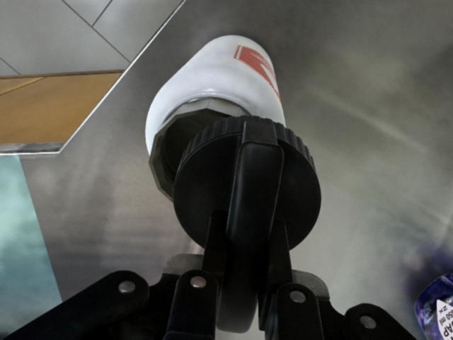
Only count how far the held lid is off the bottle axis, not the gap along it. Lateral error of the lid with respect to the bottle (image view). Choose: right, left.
Right
